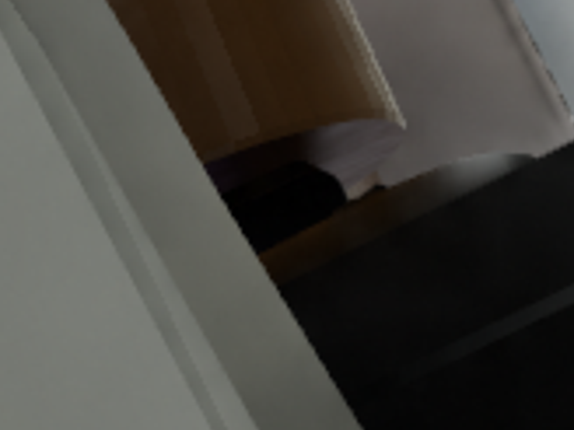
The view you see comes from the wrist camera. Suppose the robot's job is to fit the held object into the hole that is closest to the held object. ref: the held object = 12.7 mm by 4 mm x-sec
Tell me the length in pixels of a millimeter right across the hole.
14.0
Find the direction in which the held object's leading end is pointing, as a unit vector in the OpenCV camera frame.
[-0.40, -0.84, 0.38]
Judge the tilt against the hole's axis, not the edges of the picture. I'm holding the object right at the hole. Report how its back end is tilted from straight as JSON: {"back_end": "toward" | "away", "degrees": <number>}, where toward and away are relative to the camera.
{"back_end": "away", "degrees": 2.9}
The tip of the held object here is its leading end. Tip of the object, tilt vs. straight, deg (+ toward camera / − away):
2.9°
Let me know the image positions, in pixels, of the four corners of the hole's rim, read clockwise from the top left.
(74,265), (298,157), (328,172), (117,274)
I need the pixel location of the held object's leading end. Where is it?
(251,200)
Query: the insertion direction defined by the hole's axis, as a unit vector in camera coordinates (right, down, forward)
[-0.37, -0.83, 0.42]
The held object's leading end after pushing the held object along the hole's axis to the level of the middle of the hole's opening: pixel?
(248,193)
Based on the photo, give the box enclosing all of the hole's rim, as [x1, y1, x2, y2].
[74, 157, 328, 274]
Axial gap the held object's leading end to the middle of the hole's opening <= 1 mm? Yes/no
Yes
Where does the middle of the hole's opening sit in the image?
(204,218)
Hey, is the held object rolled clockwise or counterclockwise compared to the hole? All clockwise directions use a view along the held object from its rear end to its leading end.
Clockwise
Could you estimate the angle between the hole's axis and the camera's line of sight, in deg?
78.4°
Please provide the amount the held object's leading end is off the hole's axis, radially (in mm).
4.0 mm
